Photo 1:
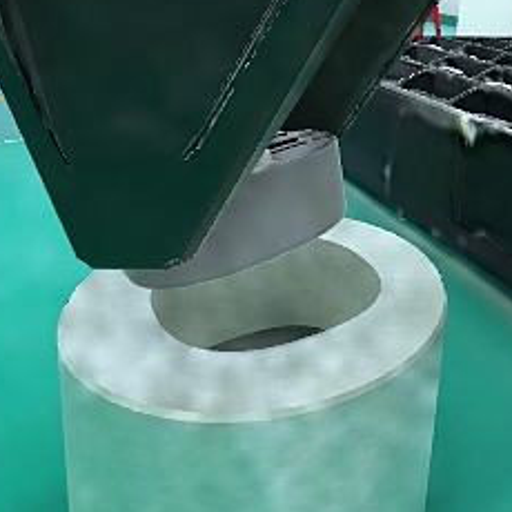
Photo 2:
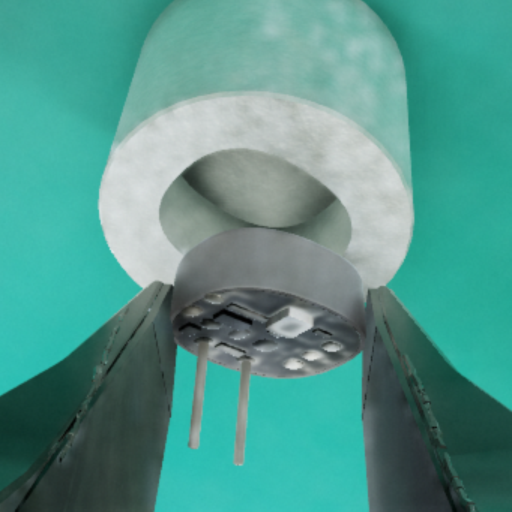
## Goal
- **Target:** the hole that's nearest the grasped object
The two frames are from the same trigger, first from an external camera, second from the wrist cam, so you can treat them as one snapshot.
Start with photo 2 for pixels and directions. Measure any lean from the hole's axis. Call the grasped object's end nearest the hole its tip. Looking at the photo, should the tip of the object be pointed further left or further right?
It should be pointed further right.
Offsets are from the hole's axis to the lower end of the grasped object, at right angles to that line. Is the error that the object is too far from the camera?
Yes
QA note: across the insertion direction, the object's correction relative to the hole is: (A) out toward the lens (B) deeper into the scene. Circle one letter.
A
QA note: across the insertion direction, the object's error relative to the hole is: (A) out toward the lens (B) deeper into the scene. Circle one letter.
B
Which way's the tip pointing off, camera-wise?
Toward the camera.
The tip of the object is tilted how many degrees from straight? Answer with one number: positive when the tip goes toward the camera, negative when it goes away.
+16°
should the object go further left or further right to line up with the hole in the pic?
further left
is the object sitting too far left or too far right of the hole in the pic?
too far right
